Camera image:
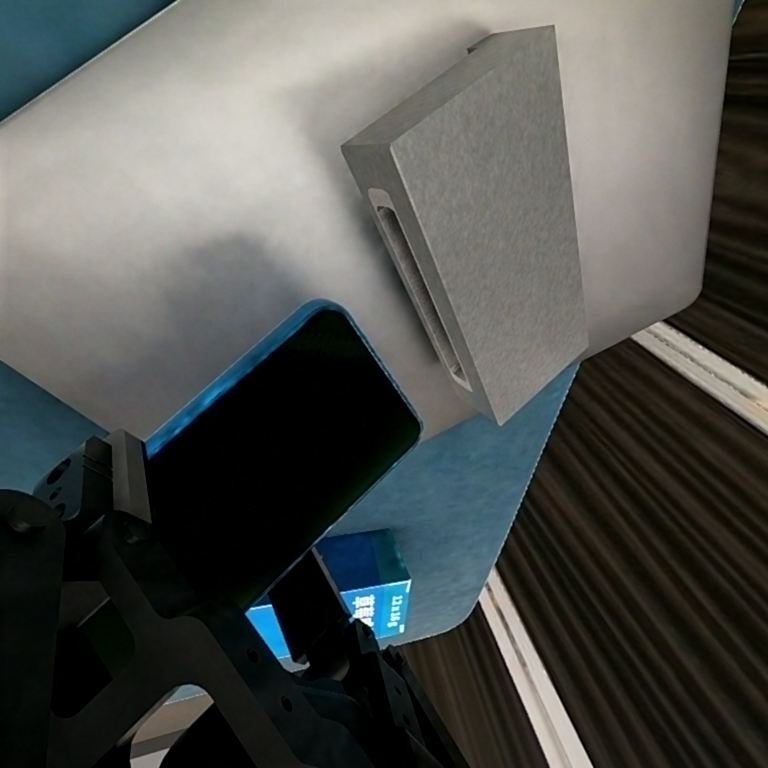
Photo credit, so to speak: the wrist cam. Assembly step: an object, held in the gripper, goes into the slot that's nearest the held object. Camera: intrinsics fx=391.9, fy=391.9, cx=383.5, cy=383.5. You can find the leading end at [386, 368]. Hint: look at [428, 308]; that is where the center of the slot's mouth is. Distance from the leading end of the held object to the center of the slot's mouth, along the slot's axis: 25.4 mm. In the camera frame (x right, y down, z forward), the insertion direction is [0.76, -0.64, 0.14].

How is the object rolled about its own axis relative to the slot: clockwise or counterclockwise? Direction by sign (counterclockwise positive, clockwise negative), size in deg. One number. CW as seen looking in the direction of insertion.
0.0
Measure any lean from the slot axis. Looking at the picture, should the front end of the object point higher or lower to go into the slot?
lower
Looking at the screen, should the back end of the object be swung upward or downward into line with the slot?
upward
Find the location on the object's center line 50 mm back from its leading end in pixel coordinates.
[279, 467]
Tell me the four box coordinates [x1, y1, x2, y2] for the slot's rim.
[373, 204, 468, 384]
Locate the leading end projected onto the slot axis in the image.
[374, 352]
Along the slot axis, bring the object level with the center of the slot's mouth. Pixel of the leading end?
[438, 324]
